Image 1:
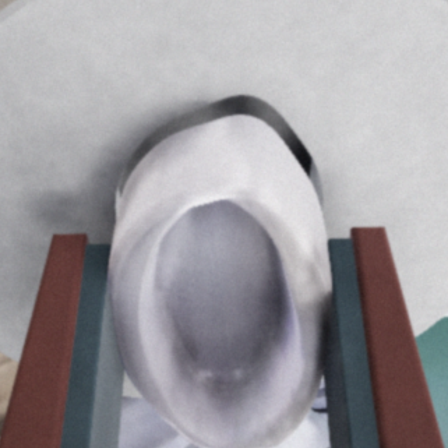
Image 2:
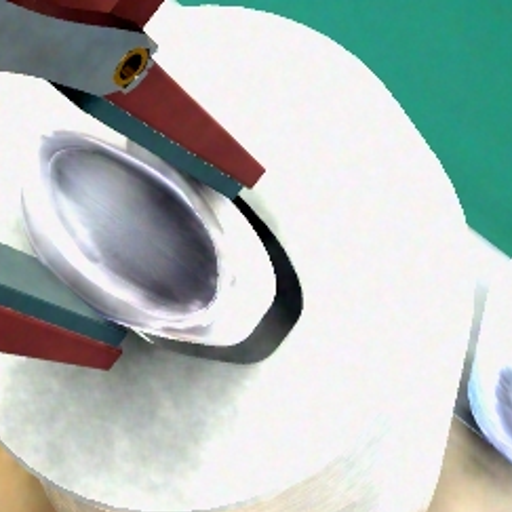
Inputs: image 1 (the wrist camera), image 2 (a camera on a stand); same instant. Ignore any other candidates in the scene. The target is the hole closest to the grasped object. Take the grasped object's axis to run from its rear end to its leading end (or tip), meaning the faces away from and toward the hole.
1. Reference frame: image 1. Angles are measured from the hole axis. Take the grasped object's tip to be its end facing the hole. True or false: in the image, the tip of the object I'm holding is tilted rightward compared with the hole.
True

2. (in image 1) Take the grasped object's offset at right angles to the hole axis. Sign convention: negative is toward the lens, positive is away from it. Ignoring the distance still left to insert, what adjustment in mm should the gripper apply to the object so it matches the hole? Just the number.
2

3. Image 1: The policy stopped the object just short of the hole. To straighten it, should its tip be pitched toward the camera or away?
Its tip should be pitched toward the camera.
